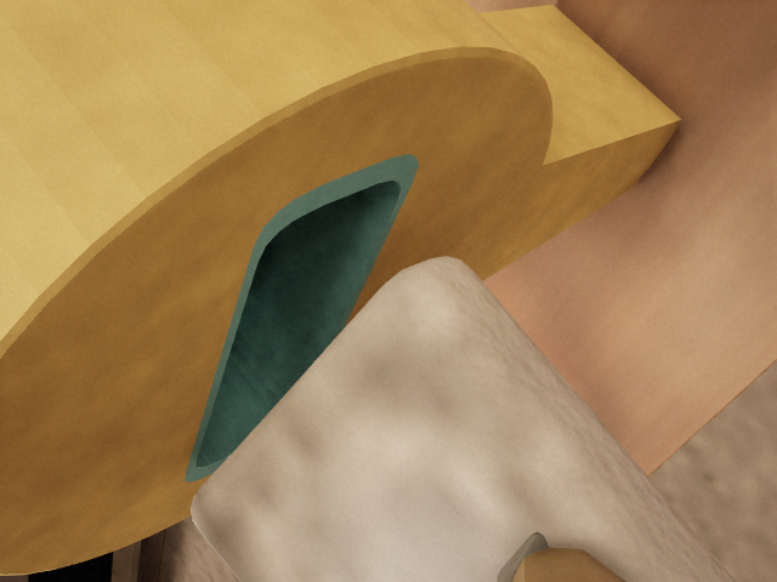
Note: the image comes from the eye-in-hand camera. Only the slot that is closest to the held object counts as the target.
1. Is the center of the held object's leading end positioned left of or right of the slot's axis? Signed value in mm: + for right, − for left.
-1.8

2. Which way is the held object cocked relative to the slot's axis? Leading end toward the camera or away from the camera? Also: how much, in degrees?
Toward, 7 degrees

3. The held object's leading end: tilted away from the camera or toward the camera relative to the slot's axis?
Toward

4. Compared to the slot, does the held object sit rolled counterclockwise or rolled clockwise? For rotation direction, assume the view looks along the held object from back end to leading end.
Clockwise
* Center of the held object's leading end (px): x=304, y=381
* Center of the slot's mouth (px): x=286, y=342
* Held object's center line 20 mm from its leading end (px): x=377, y=471
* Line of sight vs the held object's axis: 79 degrees
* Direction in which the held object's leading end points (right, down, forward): [-0.64, -0.75, 0.20]
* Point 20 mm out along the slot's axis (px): x=355, y=427
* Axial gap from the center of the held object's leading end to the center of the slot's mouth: 8.5 mm
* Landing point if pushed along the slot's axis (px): x=276, y=345
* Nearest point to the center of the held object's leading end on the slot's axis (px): x=315, y=377
